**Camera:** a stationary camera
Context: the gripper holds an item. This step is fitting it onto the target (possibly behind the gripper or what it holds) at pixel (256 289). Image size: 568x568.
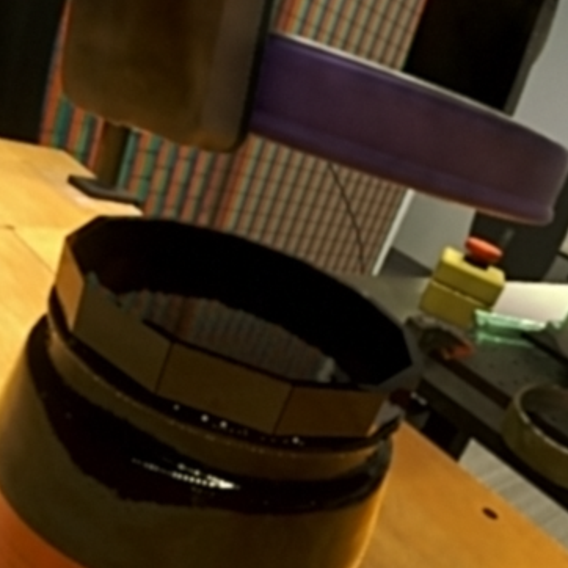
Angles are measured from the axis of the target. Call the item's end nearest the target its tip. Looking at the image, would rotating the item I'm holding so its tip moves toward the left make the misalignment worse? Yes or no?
No
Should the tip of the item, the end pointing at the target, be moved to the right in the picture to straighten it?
No
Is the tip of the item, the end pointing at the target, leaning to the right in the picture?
Yes
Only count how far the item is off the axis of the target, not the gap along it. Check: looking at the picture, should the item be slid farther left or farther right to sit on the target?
Farther left
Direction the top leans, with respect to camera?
Away from the camera.
